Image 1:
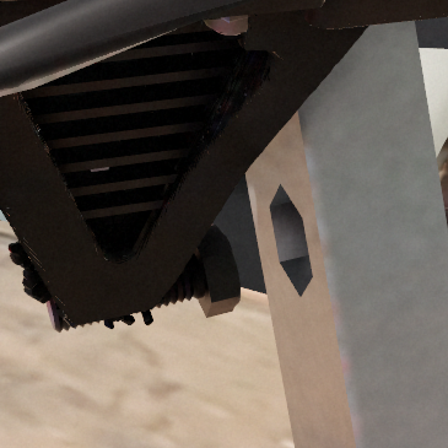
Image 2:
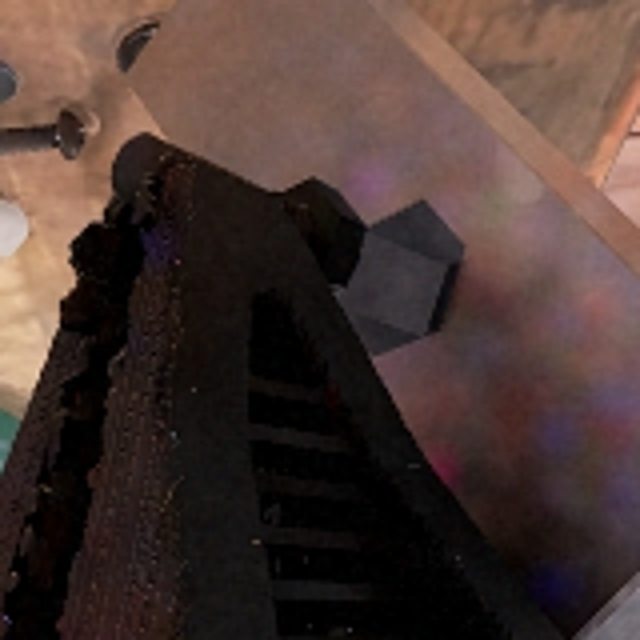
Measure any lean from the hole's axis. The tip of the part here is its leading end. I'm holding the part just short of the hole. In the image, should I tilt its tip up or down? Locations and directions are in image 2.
Up

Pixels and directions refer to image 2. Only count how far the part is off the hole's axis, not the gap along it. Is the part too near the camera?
No
